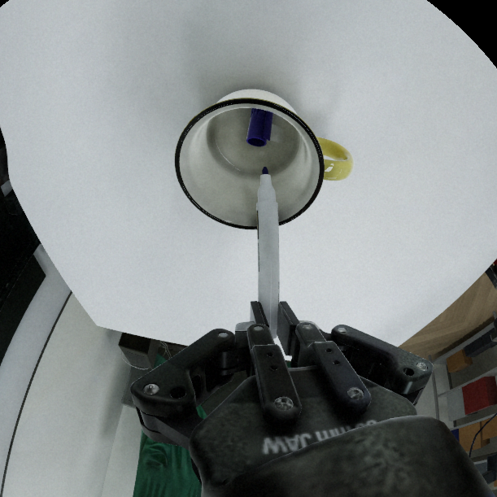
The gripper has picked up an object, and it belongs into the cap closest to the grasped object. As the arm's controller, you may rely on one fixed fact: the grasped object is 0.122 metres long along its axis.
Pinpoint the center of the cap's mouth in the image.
(256, 142)
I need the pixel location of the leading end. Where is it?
(264, 166)
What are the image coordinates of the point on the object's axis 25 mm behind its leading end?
(266, 198)
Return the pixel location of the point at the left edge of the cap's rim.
(247, 141)
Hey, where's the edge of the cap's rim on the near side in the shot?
(256, 138)
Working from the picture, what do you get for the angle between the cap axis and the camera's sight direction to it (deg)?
62.4
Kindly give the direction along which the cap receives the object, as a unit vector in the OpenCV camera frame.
[0.17, -0.98, -0.12]
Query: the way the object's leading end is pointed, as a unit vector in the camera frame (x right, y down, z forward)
[-0.01, -1.00, -0.06]
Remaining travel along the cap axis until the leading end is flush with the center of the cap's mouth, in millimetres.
22 mm
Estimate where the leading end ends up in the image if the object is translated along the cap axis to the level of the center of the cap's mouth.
(268, 141)
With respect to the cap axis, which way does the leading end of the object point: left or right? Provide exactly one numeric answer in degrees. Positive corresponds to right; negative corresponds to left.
-11.0
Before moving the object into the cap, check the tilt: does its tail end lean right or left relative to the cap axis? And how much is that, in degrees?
11.0 deg right
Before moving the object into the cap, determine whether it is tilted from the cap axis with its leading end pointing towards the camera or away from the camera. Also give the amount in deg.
2.7 deg away
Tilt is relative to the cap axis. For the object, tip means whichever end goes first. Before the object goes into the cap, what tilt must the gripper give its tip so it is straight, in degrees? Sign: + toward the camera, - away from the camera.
+2.7°
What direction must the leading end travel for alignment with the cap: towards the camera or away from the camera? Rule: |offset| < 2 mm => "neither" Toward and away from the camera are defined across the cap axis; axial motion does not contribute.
Away
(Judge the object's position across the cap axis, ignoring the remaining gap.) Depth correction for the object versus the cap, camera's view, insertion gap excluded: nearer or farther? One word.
farther
